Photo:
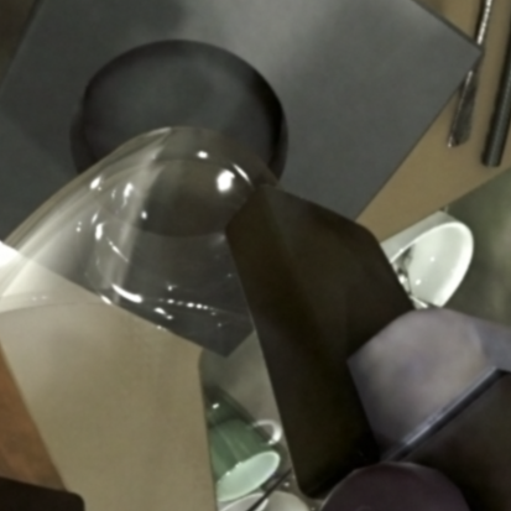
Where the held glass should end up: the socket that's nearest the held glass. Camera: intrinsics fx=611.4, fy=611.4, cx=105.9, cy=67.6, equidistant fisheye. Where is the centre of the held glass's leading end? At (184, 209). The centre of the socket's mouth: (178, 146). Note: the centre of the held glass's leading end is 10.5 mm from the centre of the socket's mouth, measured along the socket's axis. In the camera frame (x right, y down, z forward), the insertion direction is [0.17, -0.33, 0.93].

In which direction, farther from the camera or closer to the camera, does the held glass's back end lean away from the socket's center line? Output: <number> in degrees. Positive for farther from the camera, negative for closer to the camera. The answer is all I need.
0

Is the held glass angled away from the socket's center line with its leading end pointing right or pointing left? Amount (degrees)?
1° right

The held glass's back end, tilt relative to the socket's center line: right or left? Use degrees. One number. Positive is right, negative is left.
-1

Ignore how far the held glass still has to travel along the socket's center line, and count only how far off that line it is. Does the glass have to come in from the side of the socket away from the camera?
Yes

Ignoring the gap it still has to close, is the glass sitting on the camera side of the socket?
No
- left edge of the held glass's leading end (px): (89, 197)
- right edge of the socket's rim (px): (287, 157)
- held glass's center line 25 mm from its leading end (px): (174, 275)
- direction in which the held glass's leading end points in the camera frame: [0.19, -0.33, 0.92]
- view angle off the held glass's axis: 33°
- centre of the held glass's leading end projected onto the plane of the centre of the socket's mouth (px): (186, 187)
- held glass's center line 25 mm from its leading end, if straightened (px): (176, 275)
